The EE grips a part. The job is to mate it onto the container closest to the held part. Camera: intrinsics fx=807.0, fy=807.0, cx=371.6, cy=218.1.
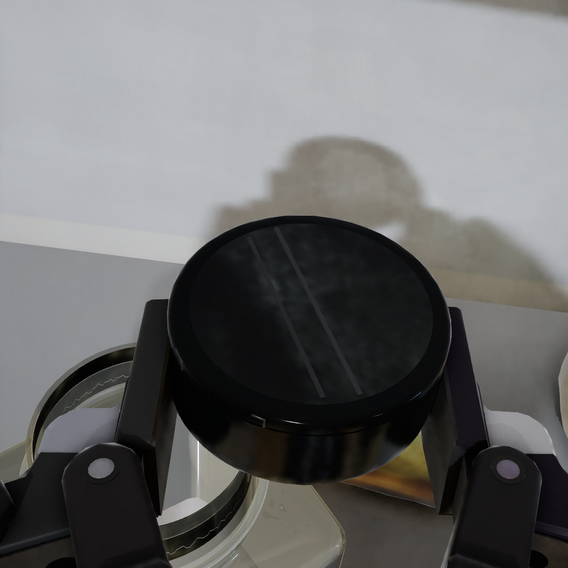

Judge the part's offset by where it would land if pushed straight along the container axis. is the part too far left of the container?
no
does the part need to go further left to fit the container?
yes
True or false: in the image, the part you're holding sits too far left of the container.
False
